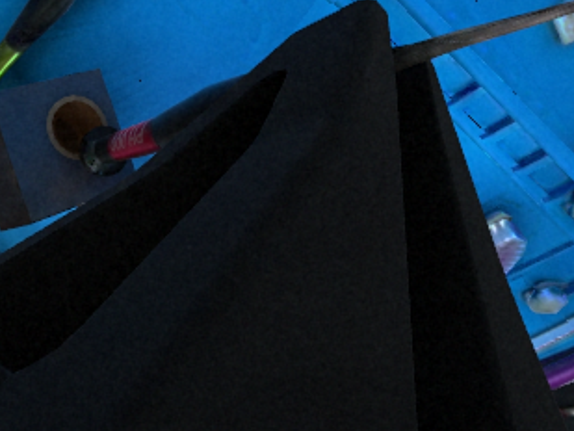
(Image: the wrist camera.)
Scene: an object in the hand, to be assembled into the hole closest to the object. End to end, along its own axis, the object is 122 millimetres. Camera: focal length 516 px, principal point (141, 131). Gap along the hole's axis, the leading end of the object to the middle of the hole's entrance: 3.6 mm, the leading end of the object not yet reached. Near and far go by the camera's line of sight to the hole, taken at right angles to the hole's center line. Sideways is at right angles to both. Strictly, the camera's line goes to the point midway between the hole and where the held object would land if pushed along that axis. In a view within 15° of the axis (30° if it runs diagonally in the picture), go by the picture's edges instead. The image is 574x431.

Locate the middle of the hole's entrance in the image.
(78, 127)
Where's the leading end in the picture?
(100, 152)
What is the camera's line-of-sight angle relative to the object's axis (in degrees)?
22
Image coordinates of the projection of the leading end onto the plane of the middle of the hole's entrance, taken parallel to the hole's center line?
(95, 154)
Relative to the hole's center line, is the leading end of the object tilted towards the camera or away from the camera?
away
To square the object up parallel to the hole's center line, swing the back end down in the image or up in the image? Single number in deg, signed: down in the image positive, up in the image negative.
-3
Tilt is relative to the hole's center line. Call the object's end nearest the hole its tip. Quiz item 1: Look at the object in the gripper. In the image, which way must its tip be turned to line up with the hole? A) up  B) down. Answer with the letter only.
B
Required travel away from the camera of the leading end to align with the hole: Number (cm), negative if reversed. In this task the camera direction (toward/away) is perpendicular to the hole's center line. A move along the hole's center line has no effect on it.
-0.07
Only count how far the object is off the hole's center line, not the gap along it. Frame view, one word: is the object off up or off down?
down
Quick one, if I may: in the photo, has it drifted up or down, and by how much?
Down, 9.7 mm
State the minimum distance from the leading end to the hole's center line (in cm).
0.98
